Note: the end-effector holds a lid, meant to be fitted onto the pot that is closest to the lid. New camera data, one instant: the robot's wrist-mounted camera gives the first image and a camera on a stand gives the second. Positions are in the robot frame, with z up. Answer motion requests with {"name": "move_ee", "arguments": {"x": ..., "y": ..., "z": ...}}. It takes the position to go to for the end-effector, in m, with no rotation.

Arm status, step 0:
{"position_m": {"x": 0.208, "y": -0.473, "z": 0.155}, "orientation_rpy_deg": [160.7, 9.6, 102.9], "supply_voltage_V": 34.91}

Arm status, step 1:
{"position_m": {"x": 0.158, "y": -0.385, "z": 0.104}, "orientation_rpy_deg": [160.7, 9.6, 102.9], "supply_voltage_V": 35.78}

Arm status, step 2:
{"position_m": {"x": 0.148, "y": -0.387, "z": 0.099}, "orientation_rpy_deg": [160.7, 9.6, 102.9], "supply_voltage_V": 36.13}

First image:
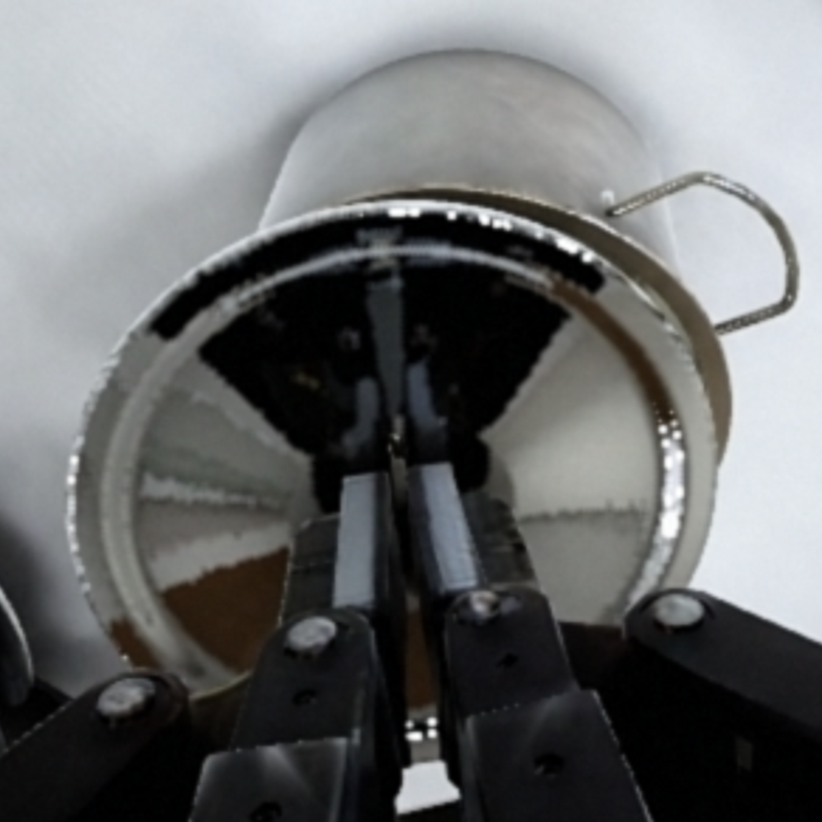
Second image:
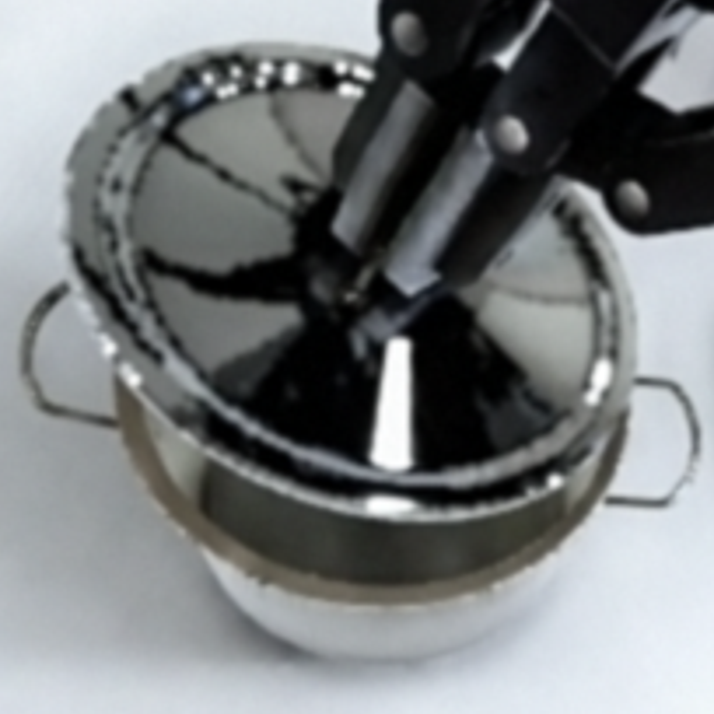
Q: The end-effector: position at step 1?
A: {"x": 0.158, "y": -0.385, "z": 0.104}

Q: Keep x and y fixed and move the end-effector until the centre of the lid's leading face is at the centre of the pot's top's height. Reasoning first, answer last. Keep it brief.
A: Now at {"x": 0.148, "y": -0.387, "z": 0.099}
Move by {"x": 0.000, "y": 0.000, "z": -0.024}
x: 0.148 + 0.000 = 0.148
y: -0.387 + 0.000 = -0.387
z: 0.099 - 0.024 = 0.075
So: {"name": "move_ee", "arguments": {"x": 0.148, "y": -0.387, "z": 0.075}}
